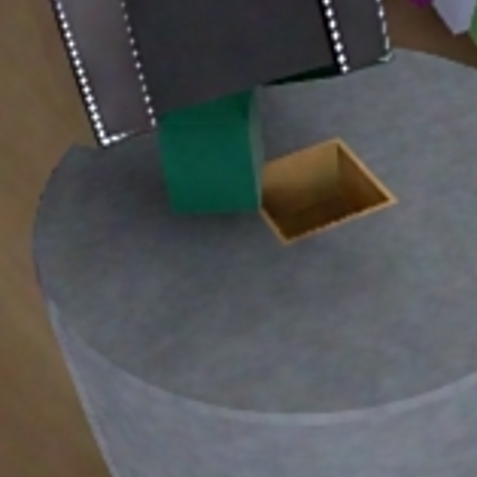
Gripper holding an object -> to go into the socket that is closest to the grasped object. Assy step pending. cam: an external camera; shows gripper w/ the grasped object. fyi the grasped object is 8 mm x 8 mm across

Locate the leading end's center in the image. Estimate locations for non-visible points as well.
(219, 184)

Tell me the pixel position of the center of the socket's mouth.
(313, 188)

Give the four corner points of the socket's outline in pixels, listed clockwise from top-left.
(239, 175), (336, 141), (390, 200), (287, 240)

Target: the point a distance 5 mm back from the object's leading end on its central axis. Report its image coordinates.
(212, 140)

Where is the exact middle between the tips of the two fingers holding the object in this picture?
(209, 68)

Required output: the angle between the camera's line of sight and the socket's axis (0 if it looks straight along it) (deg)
51°

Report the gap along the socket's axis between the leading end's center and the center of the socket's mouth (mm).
2.3 mm

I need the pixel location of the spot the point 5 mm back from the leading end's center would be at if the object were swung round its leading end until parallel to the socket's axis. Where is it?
(213, 140)

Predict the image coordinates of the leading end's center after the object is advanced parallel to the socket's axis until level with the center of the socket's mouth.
(222, 203)

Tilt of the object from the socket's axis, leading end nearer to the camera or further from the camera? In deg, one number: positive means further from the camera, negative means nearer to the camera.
0

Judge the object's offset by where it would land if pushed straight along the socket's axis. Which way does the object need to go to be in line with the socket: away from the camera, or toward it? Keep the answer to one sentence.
It needs to go away from the camera.

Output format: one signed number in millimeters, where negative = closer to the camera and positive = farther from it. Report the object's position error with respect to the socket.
-0.7

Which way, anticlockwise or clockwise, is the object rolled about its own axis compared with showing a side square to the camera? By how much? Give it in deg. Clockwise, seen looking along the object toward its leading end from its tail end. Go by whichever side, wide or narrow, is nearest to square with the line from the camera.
Clockwise, 11°

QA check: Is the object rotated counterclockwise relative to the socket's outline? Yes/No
No

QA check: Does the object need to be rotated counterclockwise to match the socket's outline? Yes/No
Yes

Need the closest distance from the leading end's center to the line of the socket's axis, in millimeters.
8.7 mm
